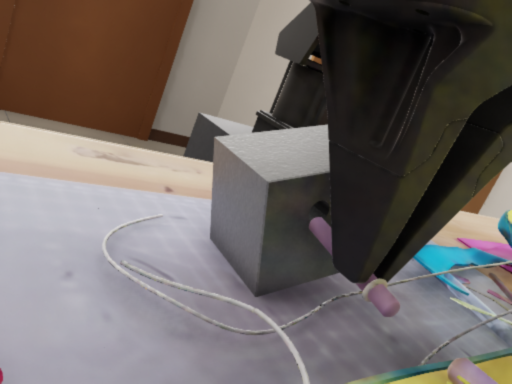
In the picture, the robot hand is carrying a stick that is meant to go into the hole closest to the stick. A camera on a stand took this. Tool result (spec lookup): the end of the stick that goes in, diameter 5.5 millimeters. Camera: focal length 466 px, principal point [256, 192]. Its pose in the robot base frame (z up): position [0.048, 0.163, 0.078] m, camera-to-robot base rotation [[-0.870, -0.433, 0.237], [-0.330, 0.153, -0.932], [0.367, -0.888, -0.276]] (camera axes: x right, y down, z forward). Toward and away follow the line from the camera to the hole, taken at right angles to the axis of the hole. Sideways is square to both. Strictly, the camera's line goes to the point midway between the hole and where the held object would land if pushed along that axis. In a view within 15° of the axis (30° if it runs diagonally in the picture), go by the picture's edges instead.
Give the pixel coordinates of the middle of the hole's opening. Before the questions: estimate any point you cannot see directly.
[319, 211]

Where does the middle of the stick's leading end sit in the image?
[314, 222]

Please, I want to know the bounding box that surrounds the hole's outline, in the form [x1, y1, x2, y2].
[308, 200, 329, 222]

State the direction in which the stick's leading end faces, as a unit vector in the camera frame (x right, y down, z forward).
[-0.42, -0.53, 0.74]

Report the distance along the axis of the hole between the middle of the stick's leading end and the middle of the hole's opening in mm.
4.4 mm

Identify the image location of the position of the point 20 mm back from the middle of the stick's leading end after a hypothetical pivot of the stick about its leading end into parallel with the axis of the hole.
[354, 255]

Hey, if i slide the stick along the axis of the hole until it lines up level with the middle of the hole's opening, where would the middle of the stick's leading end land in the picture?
[307, 216]

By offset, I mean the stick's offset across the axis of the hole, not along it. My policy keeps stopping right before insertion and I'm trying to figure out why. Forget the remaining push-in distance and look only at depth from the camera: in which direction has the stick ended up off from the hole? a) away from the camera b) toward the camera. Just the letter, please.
b

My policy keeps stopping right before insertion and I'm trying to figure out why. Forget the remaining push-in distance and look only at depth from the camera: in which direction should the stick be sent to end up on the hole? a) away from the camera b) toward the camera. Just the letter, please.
a

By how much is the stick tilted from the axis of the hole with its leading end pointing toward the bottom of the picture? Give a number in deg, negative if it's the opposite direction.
-6.5

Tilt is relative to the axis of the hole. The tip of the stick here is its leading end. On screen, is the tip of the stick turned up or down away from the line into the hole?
up

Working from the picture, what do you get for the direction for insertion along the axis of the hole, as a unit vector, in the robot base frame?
[0.78, -0.62, 0.00]

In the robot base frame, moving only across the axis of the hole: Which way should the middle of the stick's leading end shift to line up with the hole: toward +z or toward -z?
+z

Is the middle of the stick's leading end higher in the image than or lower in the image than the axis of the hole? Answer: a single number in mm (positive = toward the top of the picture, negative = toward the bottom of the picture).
-3.6

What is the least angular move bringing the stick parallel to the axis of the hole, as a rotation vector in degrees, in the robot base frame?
[4, 5, 1]
